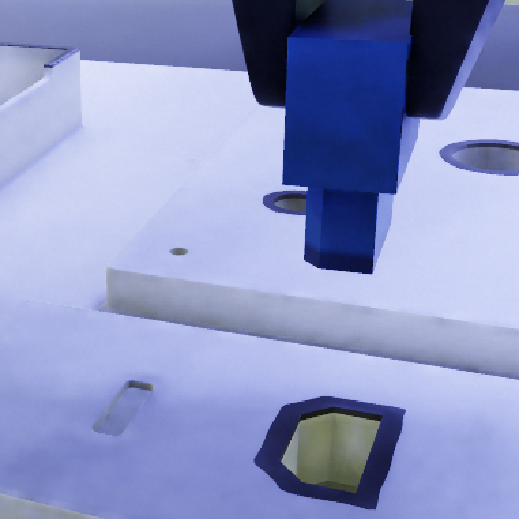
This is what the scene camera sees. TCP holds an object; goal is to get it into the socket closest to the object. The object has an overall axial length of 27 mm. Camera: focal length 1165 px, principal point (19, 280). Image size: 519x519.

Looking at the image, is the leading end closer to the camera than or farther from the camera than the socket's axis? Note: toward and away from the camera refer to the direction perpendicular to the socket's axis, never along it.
Farther

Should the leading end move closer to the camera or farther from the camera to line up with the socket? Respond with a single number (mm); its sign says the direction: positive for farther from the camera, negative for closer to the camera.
-2.9

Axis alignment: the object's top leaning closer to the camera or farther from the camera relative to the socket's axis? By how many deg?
1 degree farther

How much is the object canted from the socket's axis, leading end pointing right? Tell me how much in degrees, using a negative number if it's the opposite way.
+1
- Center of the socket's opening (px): (329, 444)
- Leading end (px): (347, 243)
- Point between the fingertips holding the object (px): (365, 114)
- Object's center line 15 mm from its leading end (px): (355, 121)
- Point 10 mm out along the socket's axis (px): (334, 375)
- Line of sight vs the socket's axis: 57 degrees

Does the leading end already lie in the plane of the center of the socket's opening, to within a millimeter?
No
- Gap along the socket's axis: 26.3 mm
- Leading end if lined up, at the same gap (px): (344, 253)
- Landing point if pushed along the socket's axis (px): (332, 432)
